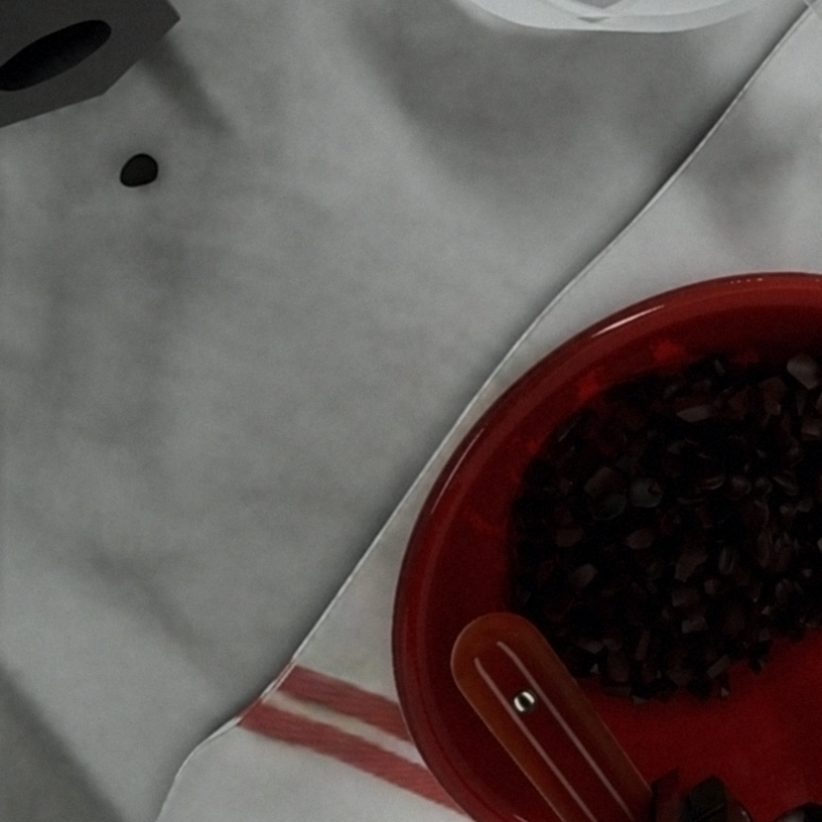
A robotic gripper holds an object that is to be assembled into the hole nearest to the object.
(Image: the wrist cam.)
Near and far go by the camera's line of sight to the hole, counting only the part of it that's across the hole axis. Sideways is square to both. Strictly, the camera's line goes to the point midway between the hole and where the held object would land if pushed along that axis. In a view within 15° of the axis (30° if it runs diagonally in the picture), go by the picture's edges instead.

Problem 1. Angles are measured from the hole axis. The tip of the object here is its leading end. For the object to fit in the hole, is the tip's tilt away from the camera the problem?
Yes
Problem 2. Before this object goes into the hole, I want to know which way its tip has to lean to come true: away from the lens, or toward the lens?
Toward the lens
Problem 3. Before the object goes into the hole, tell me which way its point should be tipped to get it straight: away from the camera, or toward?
Toward
